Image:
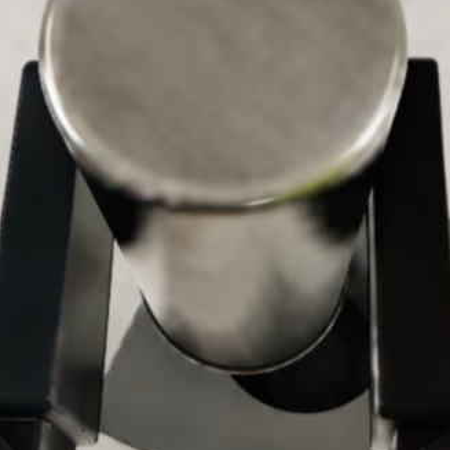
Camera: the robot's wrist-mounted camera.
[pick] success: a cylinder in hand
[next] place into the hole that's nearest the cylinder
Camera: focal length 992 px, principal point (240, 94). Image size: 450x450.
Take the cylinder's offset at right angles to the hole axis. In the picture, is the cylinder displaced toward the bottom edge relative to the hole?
No

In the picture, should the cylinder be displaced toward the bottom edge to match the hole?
Yes

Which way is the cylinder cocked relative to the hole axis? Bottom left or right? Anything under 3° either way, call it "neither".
neither

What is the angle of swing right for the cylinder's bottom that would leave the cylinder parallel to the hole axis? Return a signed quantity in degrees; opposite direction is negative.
+1

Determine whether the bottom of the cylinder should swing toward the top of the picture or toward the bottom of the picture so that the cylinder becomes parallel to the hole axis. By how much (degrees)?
0°

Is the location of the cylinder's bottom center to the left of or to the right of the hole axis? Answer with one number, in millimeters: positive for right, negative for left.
-10.1

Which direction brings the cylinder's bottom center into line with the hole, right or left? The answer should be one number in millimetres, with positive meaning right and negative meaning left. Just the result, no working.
+10.1
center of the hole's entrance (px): (303, 317)
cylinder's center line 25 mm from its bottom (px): (239, 223)
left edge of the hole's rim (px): (211, 318)
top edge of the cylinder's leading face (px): (243, 170)
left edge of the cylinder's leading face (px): (139, 269)
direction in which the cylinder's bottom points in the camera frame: [0.02, 0.41, 0.91]
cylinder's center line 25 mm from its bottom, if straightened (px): (236, 222)
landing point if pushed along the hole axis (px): (248, 305)
